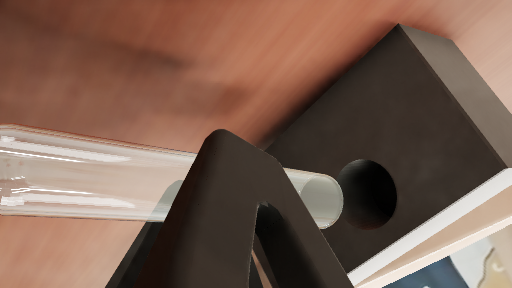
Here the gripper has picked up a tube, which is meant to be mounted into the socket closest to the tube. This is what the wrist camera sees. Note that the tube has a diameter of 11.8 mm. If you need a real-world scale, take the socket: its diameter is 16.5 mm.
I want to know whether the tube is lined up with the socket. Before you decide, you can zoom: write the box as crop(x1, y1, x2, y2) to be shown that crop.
crop(250, 120, 410, 280)
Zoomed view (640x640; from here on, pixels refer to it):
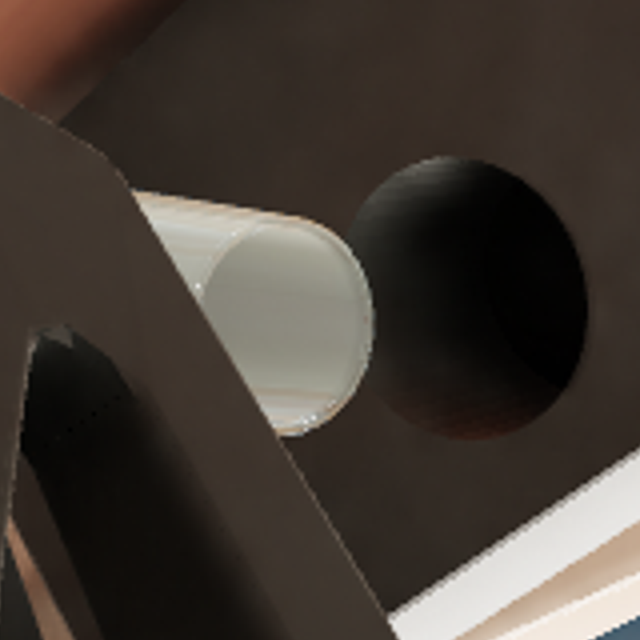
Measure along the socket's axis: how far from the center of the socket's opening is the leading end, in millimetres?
15.4 mm
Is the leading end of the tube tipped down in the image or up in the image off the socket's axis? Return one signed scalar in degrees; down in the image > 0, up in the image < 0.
9.0
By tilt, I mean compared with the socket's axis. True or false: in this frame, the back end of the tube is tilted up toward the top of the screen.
True
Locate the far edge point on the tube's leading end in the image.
[191, 341]
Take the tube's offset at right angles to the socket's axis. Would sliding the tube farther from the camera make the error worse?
Yes
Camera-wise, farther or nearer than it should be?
Farther
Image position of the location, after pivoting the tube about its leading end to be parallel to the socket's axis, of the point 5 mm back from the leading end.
[225, 335]
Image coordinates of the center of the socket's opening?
[456, 298]
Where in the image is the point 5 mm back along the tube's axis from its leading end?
[226, 320]
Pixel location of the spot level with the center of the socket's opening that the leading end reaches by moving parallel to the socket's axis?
[427, 298]
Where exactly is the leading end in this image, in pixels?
[280, 325]
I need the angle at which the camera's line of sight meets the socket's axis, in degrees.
30.4
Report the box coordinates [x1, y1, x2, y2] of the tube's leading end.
[191, 216, 375, 436]
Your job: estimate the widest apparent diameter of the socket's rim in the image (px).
285
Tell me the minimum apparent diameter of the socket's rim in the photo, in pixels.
247
